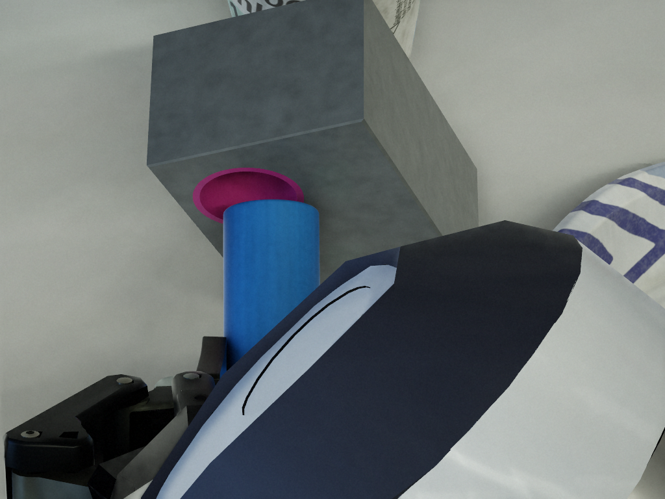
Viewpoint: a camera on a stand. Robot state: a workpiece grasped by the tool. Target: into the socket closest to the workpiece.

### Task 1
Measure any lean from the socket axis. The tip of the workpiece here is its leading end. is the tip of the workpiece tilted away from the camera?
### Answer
no
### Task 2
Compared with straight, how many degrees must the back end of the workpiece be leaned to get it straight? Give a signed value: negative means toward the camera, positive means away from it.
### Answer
-16.5°
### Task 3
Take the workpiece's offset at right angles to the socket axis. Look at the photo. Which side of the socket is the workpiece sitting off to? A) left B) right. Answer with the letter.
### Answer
B
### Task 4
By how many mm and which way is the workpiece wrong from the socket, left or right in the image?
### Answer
7.1 mm right
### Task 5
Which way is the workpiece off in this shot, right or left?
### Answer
It's off to the right.
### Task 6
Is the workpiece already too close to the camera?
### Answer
Yes
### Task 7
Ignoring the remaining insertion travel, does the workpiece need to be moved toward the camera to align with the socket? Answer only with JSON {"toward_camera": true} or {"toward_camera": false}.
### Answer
{"toward_camera": false}
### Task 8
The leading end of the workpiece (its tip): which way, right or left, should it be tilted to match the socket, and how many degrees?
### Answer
Right, 1.7°
